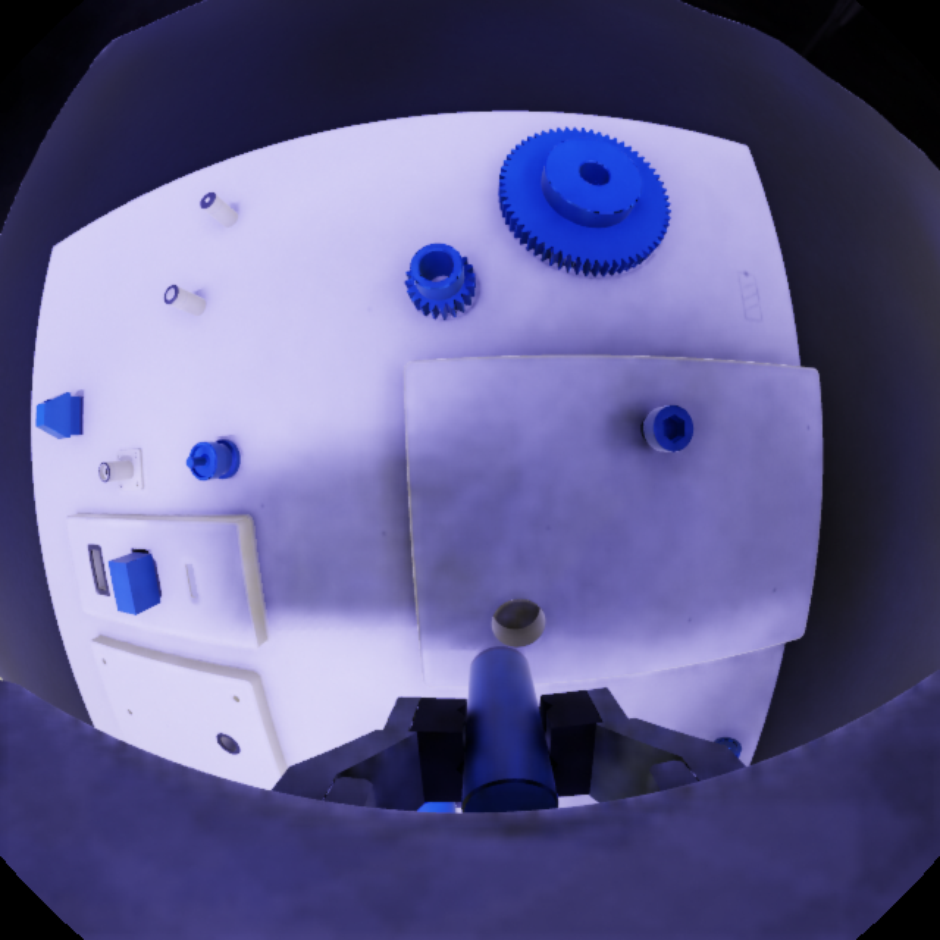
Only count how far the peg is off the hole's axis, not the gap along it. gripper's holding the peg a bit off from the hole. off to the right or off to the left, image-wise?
to the left

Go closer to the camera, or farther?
Closer.

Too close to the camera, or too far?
Too far.
